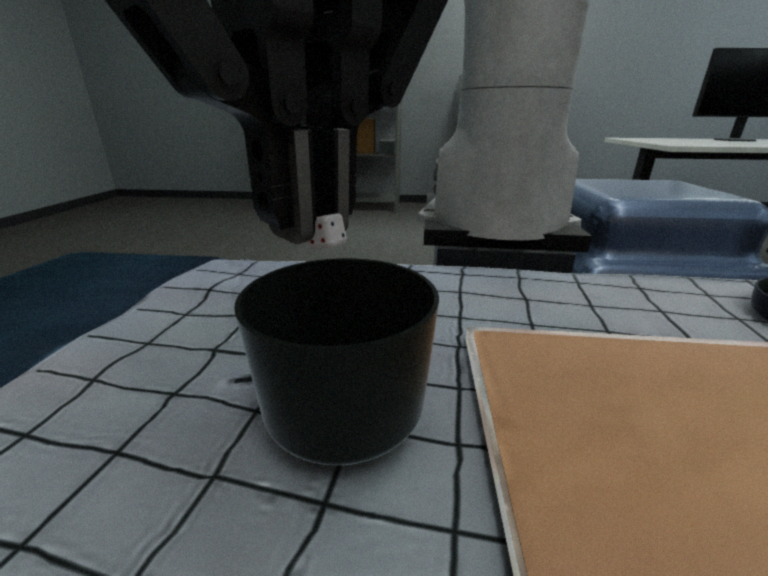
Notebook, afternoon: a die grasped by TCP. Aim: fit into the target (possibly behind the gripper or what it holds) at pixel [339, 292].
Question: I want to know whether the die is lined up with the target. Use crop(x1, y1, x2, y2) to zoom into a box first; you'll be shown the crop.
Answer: crop(180, 110, 510, 440)
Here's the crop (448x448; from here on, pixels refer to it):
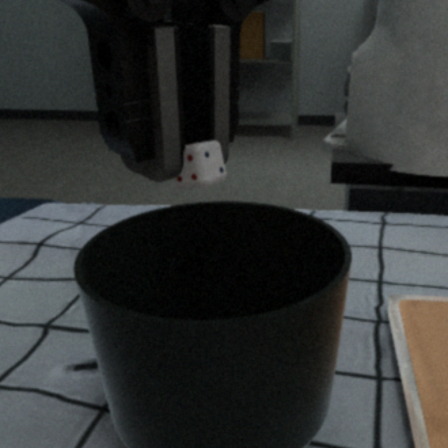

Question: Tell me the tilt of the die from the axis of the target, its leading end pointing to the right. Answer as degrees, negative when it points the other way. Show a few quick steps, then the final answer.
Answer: Leading end at [202, 185]
10 mm back along its center line: [194, 148]
If it were straight, that would be at [199, 149]
The difference has a component of 5.9 px to the left
At about 3.82 px/mm, that's 5.9 / 3.82 = 1.5 mm
Its upper end leans asin(1.5 / 10) = 9° that way, so its leading end points to the right
Final answer: 9

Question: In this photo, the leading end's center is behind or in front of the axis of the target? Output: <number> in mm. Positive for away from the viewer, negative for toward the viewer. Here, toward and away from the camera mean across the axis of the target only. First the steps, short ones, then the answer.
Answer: Leading end at [202, 185], target at [216, 248]
Gap along the axis ≈ 17.6 mm
Pushed straight in, it lands at [205, 244]
Its miss has a component of 4.8 px away from the viewer
Scale that way ≈ 1.51 px/mm
Offset = 4.8 / 1.51 = 3.2 mm
Final answer: 3.2

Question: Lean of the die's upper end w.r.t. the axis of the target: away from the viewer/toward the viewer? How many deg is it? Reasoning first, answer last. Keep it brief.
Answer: If it were straight, the die would be seen about 71° from end-on
It's seen about 84° from end-on
Its upper end leans 84 - 71 = 13° away from the viewer, so its leading end points toward the viewer
Final answer: 13° away

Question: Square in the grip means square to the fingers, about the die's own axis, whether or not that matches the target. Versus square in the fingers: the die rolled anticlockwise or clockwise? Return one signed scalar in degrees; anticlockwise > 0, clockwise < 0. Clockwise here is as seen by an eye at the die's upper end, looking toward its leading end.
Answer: 17

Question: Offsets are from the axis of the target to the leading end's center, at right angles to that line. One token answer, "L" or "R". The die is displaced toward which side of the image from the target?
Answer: L

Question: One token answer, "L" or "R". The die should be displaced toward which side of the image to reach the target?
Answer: R

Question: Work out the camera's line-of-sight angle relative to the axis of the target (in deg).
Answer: 64

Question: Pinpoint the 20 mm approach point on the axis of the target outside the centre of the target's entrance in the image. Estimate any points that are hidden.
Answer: [213, 180]

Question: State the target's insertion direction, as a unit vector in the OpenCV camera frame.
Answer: [-0.01, 0.91, 0.42]
